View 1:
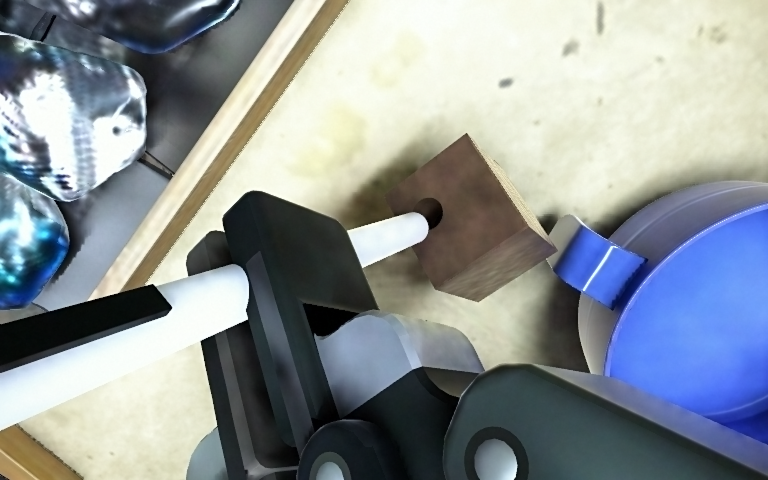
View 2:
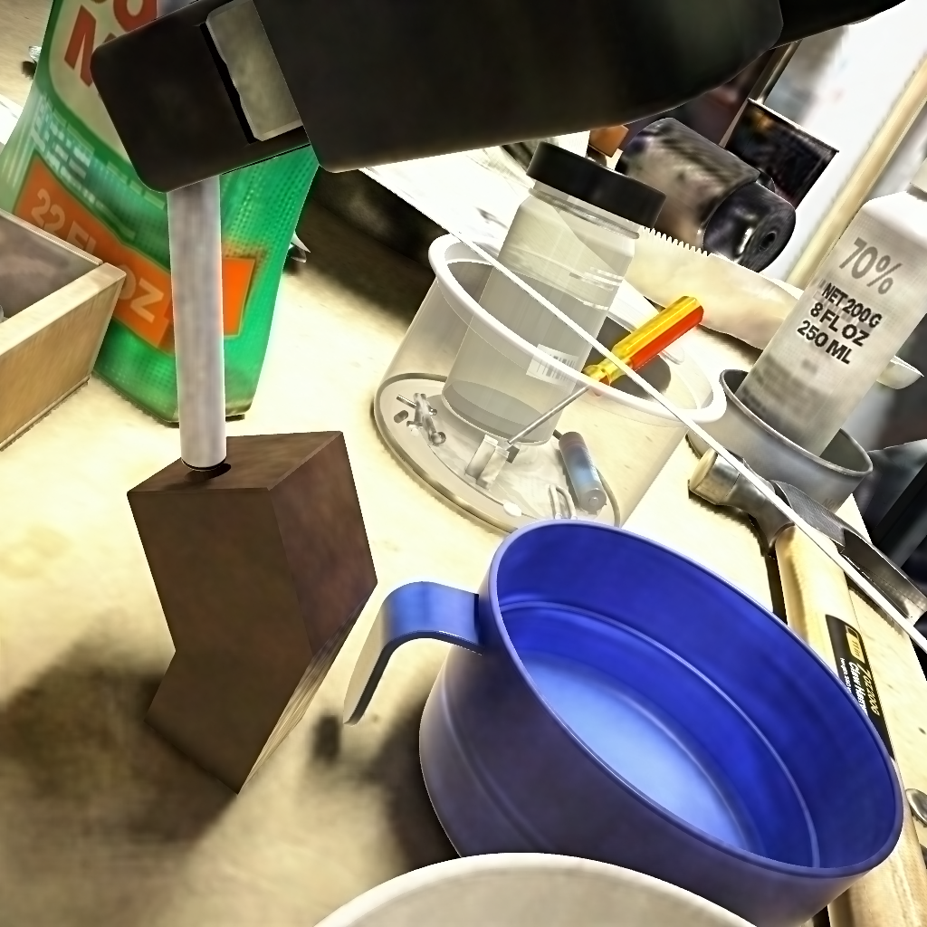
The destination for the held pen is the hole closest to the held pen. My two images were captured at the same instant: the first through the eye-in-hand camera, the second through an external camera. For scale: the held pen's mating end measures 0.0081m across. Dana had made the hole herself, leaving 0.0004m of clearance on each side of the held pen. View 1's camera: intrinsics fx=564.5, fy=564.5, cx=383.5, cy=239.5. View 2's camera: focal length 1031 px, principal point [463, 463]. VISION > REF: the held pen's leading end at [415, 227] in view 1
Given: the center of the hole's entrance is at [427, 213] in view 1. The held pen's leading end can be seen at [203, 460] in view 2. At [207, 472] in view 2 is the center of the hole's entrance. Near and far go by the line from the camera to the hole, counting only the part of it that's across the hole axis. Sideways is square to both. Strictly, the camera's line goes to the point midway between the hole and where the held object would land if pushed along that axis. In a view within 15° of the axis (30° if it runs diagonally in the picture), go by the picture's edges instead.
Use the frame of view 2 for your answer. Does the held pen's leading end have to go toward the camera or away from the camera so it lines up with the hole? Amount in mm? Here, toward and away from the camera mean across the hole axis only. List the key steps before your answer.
View 2: leading end at [203, 460], hole at [207, 472]
View 1: leading end at [415, 227], hole at [427, 213]
Let g be the gap along the axis, d the offset away from view 2's camera, and s the offset to the right in view 2
s ≈ -0.1 mm
In view 2 it looks 2.2 mm out along the axis: 0.96 g + 0.29 d = 2.2
In view 1 it looks 4.6 mm across the axis (down is positive): -0.98 d - 0.2 s = 4.6
Solving: g = 3.7 mm, d = -4.7 mm
=> Away, 4.7 mm

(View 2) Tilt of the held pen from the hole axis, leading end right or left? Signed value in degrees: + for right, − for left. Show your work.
Leading end at [203, 460]
30 mm back along its center line: [198, 311]
If it were straight, that would be at [158, 301]
The difference has a component of 34.8 px right
At about 5.97 px/mm, that's 34.8 / 5.97 = 5.8 mm
Its tail end leans asin(5.8 / 30) = 11° that way, so its leading end points left
=> -11

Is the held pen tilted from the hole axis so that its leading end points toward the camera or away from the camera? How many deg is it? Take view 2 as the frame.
Away, 17°
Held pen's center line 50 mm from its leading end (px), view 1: [324, 260]
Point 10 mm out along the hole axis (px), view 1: [411, 204]
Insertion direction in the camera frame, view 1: [0.47, 0.19, 0.86]
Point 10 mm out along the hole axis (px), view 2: [193, 422]
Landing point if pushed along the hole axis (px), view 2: [209, 479]
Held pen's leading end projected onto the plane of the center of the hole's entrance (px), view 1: [421, 230]
